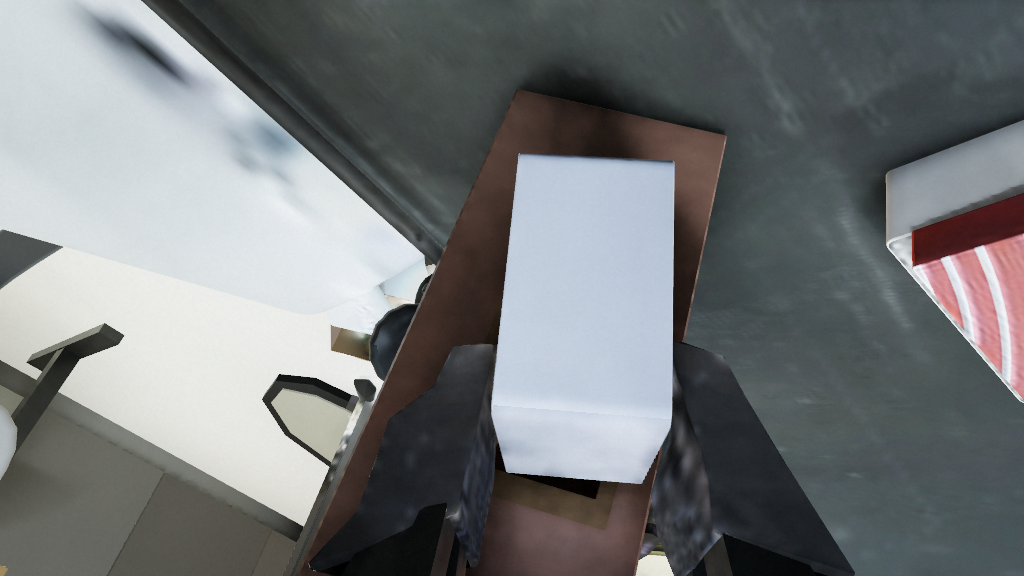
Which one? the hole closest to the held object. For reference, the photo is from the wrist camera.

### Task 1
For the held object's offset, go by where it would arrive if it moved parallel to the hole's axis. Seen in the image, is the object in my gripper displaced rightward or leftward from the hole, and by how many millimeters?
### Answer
Rightward, 3.6 mm
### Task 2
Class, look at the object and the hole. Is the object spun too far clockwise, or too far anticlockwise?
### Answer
anticlockwise
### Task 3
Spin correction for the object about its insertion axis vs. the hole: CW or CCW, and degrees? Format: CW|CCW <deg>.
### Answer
CW 11
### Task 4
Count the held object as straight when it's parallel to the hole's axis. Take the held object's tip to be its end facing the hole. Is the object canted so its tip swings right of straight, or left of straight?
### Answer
Right
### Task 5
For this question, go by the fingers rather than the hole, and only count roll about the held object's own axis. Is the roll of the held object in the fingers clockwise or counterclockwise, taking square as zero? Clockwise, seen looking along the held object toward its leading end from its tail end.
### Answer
clockwise
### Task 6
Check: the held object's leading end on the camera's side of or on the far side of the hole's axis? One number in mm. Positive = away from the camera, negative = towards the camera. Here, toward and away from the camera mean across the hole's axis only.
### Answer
-1.5
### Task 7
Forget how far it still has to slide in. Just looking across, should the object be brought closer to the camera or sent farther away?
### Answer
farther away
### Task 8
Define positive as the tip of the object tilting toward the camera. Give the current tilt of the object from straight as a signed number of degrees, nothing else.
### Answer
-10
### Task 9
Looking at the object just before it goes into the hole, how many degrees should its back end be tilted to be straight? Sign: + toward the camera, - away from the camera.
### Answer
-10°
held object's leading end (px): (580, 368)
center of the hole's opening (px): (558, 375)
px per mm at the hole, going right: 5.5
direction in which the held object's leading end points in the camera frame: [0.05, 0.43, 0.90]
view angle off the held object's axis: 19 deg
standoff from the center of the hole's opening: 6.8 mm
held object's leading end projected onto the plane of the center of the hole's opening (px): (576, 386)
